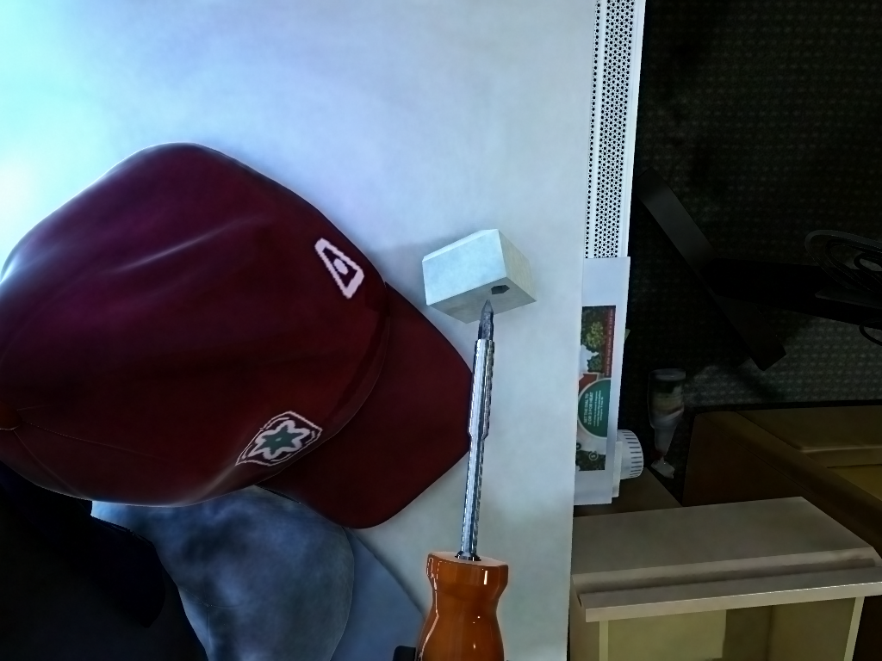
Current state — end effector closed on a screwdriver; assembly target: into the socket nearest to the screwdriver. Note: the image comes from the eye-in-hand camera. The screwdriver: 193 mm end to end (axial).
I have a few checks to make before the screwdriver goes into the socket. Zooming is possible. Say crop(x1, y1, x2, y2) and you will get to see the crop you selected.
crop(450, 250, 560, 360)
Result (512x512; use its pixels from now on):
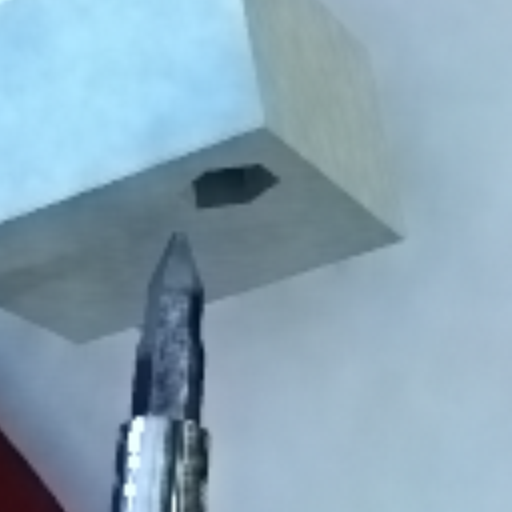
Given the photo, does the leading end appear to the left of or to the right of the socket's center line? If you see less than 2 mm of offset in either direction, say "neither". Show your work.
Leading end at x=180, y=234, socket at x=228, y=187
Gap along the axis ≈ 2.5 mm
Pushed straight in, it lands at x=176, y=212
Its miss has a component of 55.2 px to the left
Scale that way ≈ 10.04 px/mm
Offset = 55.2 / 10.04 = 5.5 mm
Final answer: left
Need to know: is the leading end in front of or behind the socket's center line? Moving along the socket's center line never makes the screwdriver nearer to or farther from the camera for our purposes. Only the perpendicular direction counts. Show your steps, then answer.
Leading end at x=180, y=234, socket at x=228, y=187
Gap along the axis ≈ 2.5 mm
Pushed straight in, it lands at x=176, y=212
Its miss has a component of 16.0 px away from the viewer
Scale that way ≈ 4.02 px/mm
Offset = 16.0 / 4.02 = 4.0 mm
Final answer: behind
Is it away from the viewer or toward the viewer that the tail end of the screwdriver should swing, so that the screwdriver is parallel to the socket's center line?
away
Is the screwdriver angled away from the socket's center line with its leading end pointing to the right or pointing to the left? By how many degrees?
right, 12°
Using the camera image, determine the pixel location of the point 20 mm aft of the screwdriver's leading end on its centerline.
x=165, y=417
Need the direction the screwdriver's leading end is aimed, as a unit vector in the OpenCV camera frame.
[0.11, -0.92, 0.38]
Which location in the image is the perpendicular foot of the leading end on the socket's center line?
x=231, y=209
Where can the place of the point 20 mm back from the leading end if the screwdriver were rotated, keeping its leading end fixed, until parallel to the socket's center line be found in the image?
x=210, y=421
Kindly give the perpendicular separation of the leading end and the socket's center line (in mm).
6.8 mm
